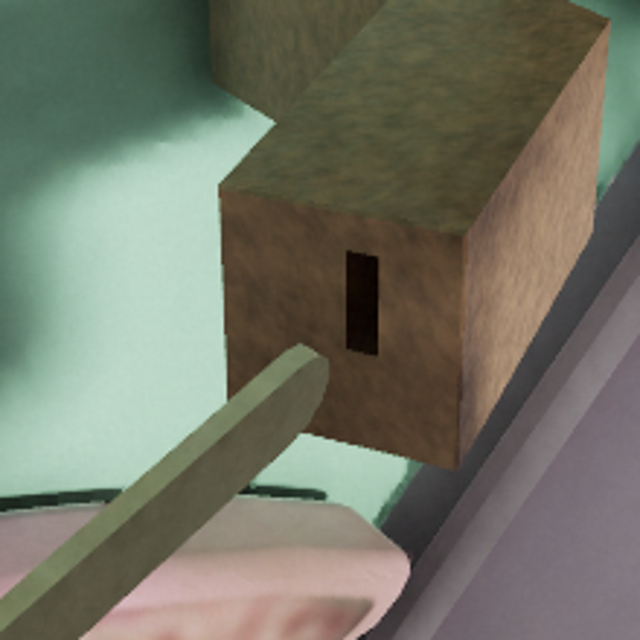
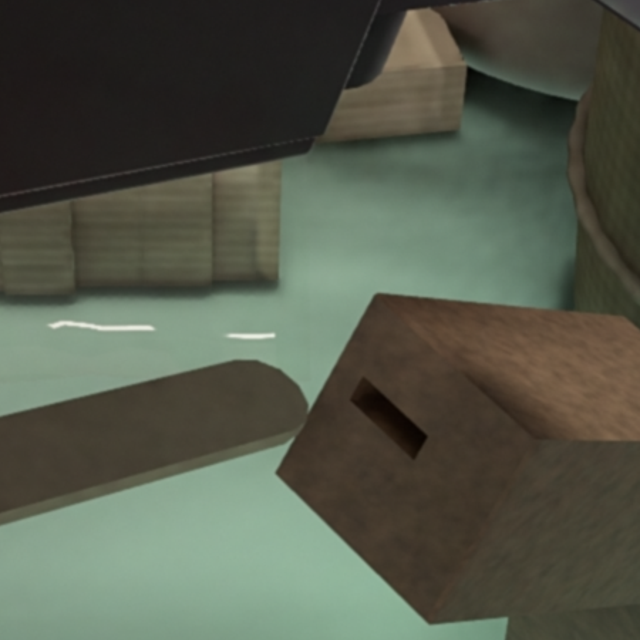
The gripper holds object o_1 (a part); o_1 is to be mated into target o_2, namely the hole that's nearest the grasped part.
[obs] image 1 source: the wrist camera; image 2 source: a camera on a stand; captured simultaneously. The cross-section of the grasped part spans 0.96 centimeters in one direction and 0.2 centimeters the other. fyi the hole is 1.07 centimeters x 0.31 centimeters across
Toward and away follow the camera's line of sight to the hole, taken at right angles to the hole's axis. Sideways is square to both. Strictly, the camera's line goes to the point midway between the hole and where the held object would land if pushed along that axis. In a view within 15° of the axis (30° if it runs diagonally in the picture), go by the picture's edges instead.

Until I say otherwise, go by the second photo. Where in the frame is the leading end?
[295, 392]

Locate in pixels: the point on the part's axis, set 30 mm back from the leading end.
[51, 456]

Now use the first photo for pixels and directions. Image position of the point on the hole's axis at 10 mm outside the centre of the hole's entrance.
[320, 362]

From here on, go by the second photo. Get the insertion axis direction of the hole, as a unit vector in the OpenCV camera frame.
[0.53, -0.01, 0.85]

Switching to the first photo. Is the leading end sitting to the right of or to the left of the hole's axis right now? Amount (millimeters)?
Right, 0.4 mm

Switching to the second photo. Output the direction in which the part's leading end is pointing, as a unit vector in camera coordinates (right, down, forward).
[0.59, -0.22, 0.77]

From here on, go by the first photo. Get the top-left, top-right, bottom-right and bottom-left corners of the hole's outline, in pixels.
[345, 250], [379, 256], [377, 356], [345, 349]

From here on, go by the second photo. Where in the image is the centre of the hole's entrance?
[388, 417]

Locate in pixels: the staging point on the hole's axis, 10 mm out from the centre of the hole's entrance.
[324, 416]

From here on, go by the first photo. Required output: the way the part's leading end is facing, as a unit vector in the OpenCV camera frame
[0.65, -0.49, 0.58]

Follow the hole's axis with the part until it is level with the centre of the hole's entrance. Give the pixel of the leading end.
[377, 289]

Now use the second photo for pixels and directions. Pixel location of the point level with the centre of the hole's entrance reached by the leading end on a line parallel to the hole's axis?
[383, 395]

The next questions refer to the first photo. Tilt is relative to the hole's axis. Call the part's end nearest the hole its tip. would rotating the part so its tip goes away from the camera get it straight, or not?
yes

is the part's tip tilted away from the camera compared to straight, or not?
no

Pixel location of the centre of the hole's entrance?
[362, 304]

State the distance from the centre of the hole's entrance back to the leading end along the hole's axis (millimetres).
13.7 mm

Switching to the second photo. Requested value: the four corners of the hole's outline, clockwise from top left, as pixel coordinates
[363, 375], [428, 436], [414, 460], [349, 399]

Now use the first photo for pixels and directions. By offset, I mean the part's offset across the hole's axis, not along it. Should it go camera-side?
No.

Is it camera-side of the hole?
Yes.

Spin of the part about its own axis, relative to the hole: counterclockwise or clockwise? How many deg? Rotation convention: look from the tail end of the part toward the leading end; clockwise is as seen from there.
Clockwise, 11°

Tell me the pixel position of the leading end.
[319, 370]

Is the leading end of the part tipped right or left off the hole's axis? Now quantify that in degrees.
Right, 10°

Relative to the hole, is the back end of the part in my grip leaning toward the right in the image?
No

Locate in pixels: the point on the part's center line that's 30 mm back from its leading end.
[88, 577]

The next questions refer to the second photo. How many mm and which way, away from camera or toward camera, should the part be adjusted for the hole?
0.7 mm toward the camera.

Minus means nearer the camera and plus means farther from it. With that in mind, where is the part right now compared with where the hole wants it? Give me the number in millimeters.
+0.7 mm
